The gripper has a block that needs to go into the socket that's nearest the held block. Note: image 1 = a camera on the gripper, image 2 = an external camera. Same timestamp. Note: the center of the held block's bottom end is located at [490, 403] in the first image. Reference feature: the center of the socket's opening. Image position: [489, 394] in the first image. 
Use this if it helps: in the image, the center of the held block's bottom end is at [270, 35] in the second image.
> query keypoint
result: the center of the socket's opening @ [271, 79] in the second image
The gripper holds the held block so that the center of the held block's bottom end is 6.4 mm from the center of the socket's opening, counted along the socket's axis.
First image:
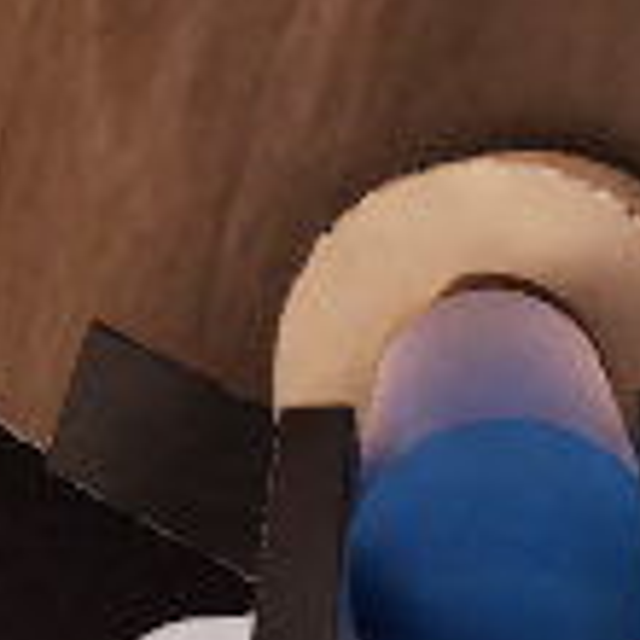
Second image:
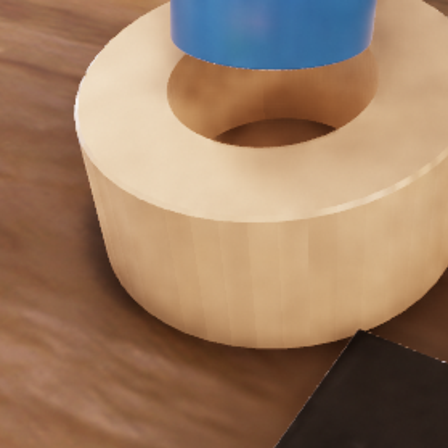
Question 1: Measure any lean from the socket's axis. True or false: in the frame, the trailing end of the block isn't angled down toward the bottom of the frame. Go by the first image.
False

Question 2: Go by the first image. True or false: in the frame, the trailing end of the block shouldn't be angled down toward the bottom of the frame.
True

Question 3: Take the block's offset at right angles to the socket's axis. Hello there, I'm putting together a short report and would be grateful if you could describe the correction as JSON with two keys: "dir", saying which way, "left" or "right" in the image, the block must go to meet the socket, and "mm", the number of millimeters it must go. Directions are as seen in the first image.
{"dir": "left", "mm": 2}

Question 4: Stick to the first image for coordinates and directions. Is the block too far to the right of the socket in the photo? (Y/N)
Y

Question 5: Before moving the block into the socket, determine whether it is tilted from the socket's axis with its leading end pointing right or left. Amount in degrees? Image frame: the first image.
left, 15°

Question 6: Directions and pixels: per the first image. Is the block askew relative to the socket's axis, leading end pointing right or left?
left
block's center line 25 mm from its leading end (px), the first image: [495, 463]
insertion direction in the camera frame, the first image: [0.28, -0.14, 0.95]
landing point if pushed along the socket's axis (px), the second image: [271, 72]
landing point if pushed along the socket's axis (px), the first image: [501, 394]

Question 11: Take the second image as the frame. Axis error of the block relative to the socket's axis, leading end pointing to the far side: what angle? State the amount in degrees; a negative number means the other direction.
-15

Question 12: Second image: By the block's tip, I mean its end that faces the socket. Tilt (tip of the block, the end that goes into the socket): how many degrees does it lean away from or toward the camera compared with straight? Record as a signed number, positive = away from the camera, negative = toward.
-15°
